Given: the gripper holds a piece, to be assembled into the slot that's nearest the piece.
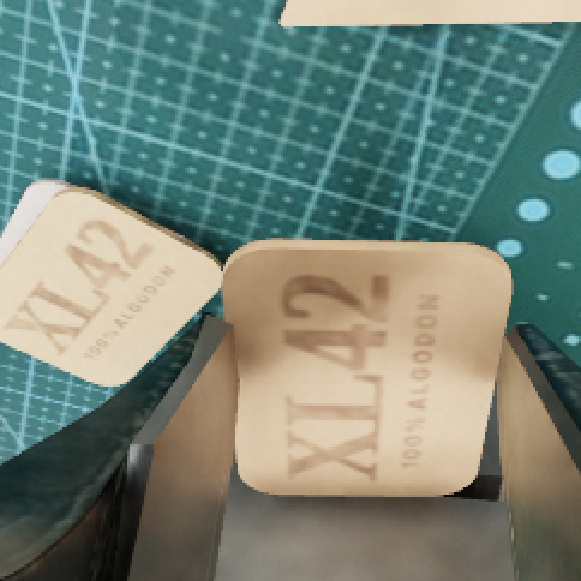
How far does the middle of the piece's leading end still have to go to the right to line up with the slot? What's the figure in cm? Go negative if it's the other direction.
0.40
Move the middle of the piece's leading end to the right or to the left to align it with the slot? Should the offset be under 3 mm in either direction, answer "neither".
right
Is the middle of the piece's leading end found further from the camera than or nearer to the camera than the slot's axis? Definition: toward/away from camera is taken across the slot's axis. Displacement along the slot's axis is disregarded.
nearer
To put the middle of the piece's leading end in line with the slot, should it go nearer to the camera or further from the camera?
further
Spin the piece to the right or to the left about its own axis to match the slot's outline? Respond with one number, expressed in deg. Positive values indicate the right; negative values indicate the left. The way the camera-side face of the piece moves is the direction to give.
-5
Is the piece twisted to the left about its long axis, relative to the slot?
no
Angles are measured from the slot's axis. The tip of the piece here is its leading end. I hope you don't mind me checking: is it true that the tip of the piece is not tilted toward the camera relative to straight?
No
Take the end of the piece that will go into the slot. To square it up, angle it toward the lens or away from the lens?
Away from the lens
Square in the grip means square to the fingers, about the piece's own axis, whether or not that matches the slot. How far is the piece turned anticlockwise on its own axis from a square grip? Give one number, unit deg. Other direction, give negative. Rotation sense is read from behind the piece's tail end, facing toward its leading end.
1
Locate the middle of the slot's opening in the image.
(381, 478)
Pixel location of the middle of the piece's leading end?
(357, 491)
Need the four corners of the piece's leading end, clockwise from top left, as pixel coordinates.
(259, 486), (454, 487), (455, 496), (258, 495)
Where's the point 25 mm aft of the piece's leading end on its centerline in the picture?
(361, 402)
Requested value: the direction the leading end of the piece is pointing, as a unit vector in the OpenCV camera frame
[-0.06, 0.74, 0.67]
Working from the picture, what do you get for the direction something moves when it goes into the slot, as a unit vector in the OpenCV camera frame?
[-0.05, 0.72, 0.69]
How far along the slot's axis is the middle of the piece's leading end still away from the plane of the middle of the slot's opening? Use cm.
0.13 cm
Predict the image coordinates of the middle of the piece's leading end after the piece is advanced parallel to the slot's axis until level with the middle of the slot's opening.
(357, 495)
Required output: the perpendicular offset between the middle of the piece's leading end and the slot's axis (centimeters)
0.54
